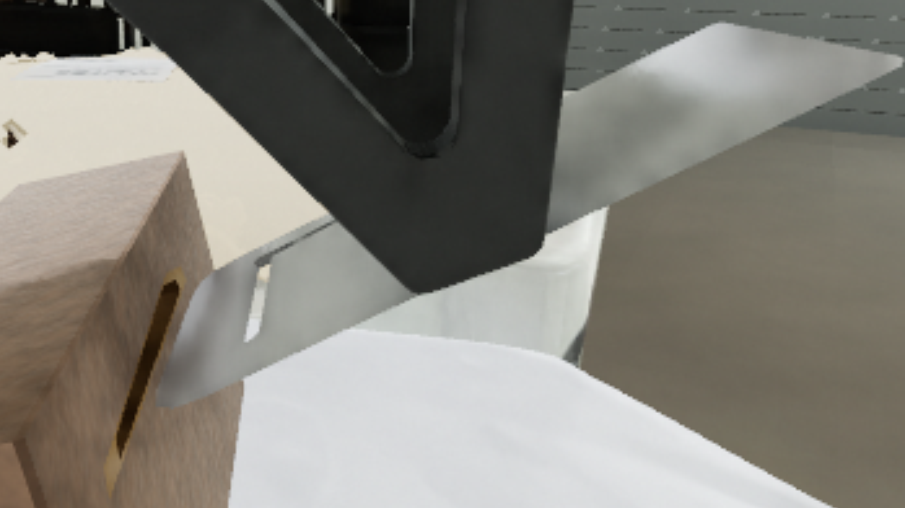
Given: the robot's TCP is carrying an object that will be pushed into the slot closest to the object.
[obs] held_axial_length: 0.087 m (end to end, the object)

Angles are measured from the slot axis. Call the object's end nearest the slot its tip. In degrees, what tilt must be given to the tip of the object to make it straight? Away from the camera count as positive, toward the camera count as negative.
-7°
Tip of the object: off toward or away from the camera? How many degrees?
Away, 7°
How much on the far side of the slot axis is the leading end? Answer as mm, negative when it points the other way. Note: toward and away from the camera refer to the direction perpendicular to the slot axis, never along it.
+1.5
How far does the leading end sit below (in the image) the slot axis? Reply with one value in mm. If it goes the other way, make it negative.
-0.1
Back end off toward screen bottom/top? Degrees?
Toward screen top, 14°
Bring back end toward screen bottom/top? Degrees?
Toward screen bottom, 14°
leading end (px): (174, 337)
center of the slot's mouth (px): (151, 343)
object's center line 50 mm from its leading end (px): (521, 170)
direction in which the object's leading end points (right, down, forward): [-0.89, 0.44, 0.11]
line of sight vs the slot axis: 75 degrees
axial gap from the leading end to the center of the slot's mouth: 2.7 mm
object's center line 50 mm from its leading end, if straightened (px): (548, 261)
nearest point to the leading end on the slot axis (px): (171, 339)
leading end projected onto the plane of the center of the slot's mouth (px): (154, 341)
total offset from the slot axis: 1.5 mm
